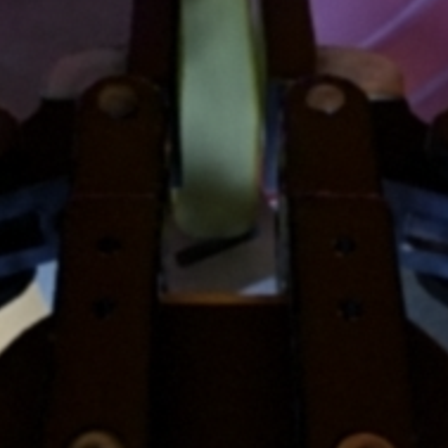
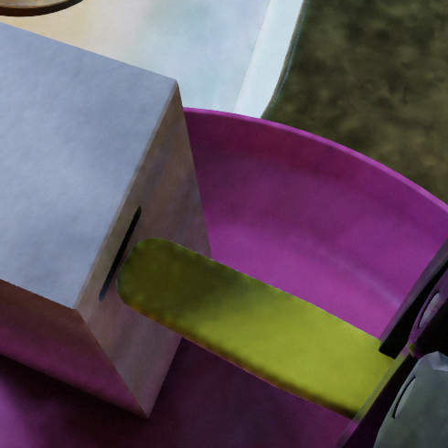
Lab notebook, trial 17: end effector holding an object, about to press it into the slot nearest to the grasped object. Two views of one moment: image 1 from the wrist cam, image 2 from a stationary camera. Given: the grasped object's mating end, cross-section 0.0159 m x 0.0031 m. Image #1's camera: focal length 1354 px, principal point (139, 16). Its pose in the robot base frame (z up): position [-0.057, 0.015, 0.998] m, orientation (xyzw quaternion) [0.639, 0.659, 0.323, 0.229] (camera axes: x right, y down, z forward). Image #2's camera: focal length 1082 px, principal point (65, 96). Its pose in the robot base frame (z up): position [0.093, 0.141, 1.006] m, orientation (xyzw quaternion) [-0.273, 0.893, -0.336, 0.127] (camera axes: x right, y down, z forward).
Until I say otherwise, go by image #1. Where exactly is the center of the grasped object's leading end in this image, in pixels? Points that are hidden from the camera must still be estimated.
(216, 233)

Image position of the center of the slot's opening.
(217, 244)

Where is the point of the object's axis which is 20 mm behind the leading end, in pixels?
(215, 157)

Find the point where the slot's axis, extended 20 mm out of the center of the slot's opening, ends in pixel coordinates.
(215, 178)

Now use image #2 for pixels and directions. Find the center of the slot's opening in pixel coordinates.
(120, 253)

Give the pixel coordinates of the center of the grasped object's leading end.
(124, 261)

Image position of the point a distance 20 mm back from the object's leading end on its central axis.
(239, 318)

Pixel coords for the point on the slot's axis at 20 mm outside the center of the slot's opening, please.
(239, 299)

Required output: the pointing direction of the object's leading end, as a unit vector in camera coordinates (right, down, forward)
[-0.88, -0.40, 0.26]

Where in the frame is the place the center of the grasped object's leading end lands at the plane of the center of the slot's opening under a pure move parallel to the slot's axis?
(120, 259)

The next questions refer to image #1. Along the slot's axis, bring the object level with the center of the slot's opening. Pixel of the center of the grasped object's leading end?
(216, 236)

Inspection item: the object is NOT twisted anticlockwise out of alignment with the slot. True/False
True

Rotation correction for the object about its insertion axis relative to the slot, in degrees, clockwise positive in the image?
-24

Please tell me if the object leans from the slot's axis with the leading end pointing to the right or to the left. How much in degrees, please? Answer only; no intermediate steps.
1° left

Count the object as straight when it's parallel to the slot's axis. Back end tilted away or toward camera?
away

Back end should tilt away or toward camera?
toward

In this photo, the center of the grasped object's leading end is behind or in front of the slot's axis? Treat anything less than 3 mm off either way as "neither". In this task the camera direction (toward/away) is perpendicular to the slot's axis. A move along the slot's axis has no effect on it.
neither

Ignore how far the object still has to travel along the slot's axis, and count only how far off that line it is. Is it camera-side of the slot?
No.
